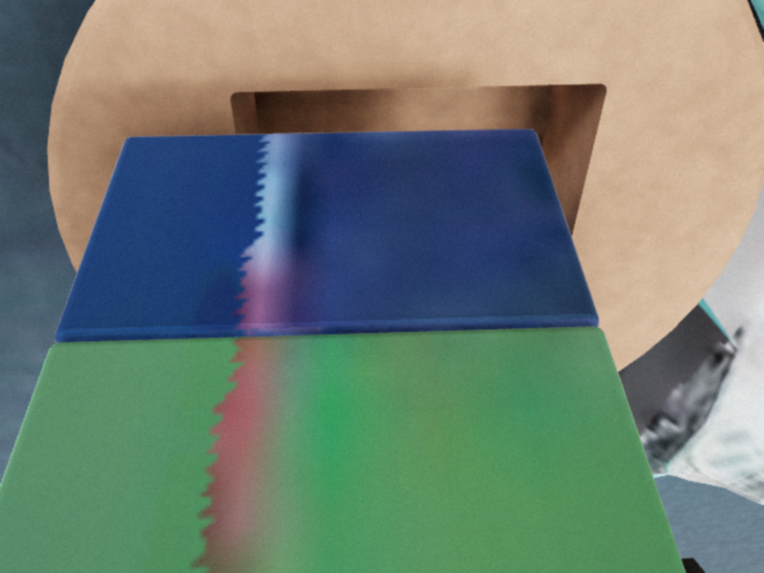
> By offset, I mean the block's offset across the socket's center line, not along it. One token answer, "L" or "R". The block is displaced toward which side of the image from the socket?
L

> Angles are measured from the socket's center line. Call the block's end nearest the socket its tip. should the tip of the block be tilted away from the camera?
yes

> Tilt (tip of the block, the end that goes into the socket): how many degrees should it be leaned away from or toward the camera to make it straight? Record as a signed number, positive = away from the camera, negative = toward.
5°

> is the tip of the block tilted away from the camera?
no

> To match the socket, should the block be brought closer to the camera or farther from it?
Farther
